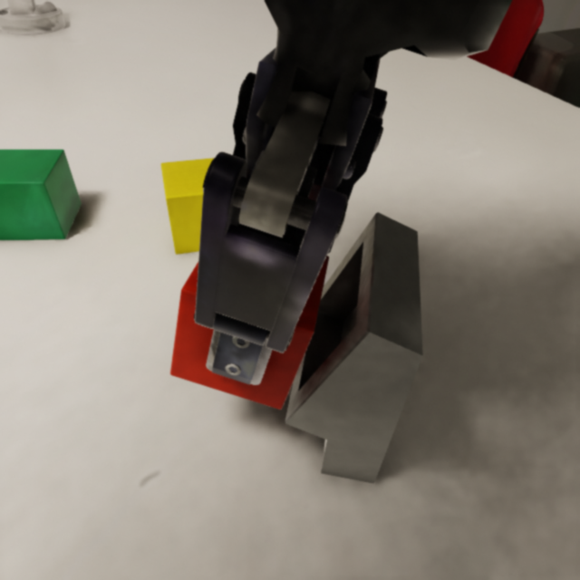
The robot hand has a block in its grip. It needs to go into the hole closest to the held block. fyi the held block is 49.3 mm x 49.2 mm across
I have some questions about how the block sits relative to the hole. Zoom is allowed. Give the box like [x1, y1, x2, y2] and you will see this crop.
[150, 200, 470, 520]
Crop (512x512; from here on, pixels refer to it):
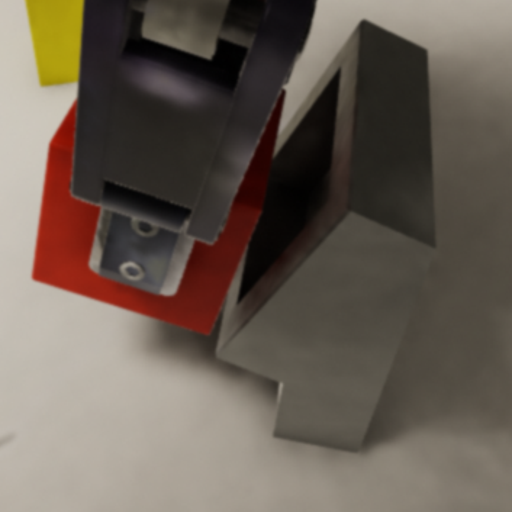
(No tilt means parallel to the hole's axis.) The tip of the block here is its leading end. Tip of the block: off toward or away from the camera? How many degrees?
Toward, 8.2°
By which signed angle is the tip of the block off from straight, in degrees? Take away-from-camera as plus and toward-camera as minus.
-8.2°
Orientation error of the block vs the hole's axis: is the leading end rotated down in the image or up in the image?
up
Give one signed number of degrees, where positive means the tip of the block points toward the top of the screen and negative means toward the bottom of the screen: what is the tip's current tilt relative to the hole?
5.8
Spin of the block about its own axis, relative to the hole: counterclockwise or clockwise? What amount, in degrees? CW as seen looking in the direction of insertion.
counterclockwise, 4.9 deg
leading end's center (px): (249, 210)
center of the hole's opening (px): (289, 185)
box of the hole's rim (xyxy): [236, 65, 341, 306]
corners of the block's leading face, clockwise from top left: (287, 88), (262, 211), (209, 337), (239, 210)
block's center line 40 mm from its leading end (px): (106, 165)
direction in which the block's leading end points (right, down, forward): [0.95, 0.31, 0.02]
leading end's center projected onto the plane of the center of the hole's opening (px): (273, 221)
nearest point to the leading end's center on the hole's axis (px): (264, 174)
